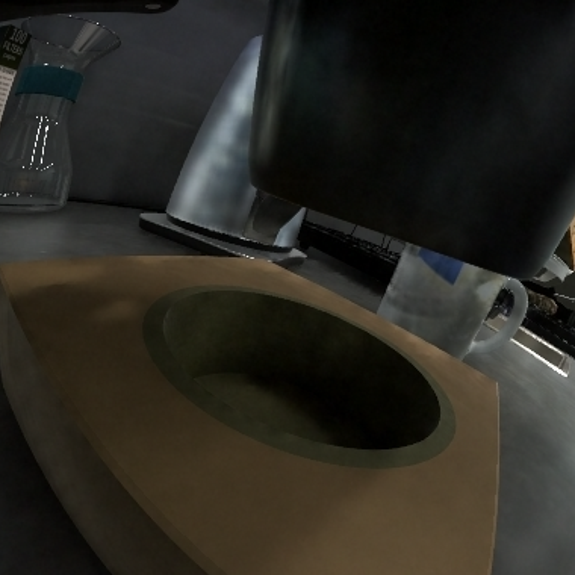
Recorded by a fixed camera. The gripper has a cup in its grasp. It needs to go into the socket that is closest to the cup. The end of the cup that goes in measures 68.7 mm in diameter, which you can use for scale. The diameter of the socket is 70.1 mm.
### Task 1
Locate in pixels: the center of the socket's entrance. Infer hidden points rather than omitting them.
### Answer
[310, 347]

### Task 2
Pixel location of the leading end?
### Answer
[395, 217]

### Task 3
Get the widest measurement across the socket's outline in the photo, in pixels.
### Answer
294

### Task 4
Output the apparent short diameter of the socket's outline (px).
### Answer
125

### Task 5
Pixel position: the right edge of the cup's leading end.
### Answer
[522, 269]

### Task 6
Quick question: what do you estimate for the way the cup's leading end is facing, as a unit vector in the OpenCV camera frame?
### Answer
[-0.25, 0.81, 0.53]

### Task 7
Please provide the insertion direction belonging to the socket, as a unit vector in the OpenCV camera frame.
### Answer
[-0.35, 0.85, 0.39]

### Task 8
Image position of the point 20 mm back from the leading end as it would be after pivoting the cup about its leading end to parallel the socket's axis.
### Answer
[430, 133]

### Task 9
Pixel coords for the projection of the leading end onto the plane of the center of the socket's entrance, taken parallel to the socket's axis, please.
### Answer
[332, 365]

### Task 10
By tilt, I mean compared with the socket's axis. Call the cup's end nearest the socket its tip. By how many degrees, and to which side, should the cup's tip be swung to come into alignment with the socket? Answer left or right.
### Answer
5 degrees, left

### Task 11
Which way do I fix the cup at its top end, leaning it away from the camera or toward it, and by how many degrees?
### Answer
Away from the camera, 9°

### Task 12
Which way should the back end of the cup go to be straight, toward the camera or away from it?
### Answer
Away from the camera, by 9°.

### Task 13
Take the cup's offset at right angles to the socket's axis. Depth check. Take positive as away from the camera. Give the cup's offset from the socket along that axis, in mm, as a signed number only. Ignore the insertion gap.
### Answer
-4.9
